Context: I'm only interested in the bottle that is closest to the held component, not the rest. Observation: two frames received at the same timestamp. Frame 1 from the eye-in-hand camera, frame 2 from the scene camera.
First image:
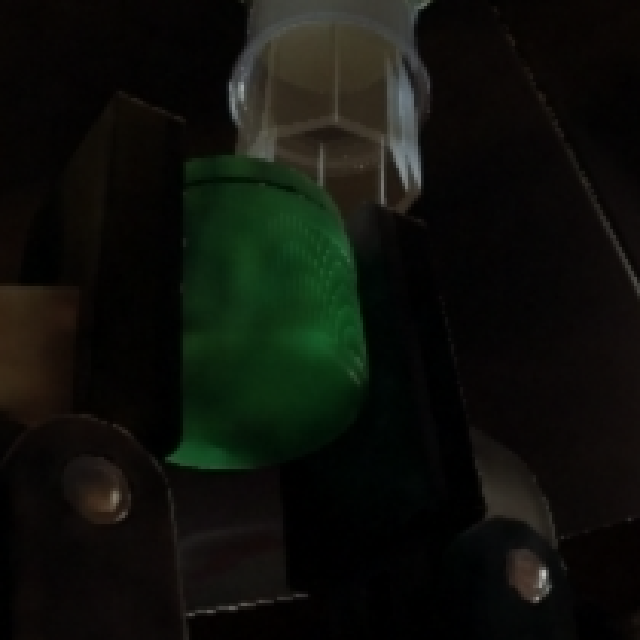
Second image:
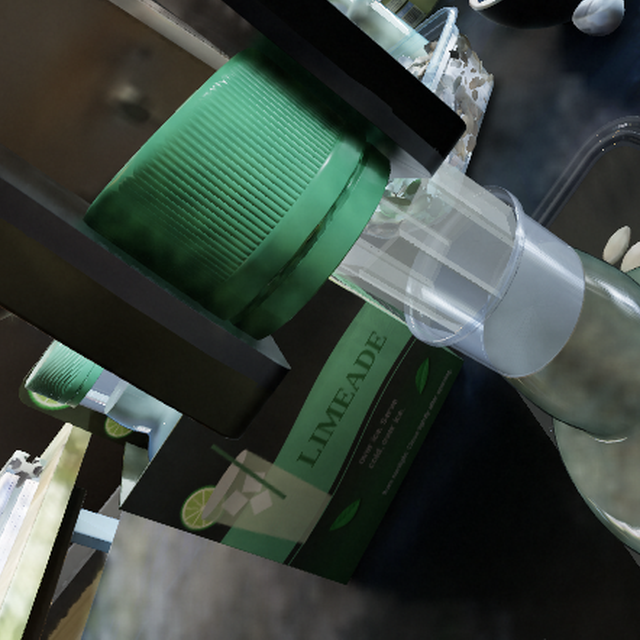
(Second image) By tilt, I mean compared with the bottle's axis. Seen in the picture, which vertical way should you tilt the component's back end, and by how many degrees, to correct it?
Down, 6°

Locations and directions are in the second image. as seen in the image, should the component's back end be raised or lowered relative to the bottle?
it should be lowered.

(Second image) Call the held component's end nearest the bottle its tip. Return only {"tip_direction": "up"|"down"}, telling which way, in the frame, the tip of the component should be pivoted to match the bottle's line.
{"tip_direction": "up"}

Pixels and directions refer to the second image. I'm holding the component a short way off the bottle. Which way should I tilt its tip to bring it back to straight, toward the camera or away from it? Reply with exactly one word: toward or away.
away

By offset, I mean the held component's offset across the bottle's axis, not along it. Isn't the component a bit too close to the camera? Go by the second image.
Yes

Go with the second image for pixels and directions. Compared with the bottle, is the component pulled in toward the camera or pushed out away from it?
Pulled in

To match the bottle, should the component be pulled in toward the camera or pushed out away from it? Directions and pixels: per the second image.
Pushed out

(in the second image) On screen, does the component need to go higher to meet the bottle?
Yes

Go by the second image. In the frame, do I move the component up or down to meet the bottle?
up
